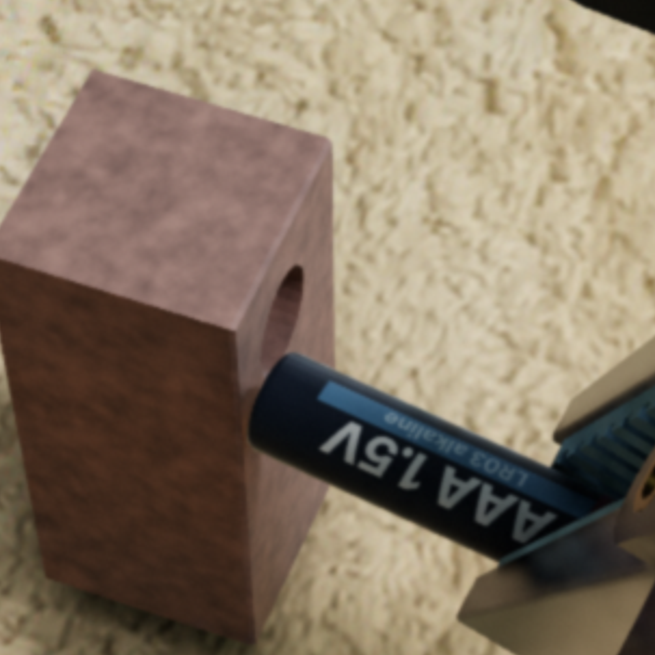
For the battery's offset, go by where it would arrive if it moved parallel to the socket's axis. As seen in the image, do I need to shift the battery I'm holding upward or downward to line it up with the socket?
upward
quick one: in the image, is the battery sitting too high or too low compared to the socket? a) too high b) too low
b
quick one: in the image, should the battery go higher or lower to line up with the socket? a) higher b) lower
a
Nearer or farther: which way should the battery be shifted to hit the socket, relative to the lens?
Farther
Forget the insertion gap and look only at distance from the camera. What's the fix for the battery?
Move it away from the camera.
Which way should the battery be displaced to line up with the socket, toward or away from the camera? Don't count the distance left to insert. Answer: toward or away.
away
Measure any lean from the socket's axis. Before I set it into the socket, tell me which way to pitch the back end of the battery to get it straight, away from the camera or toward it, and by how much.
Away from the camera by 3°
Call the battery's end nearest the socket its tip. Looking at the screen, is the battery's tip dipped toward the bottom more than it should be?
No
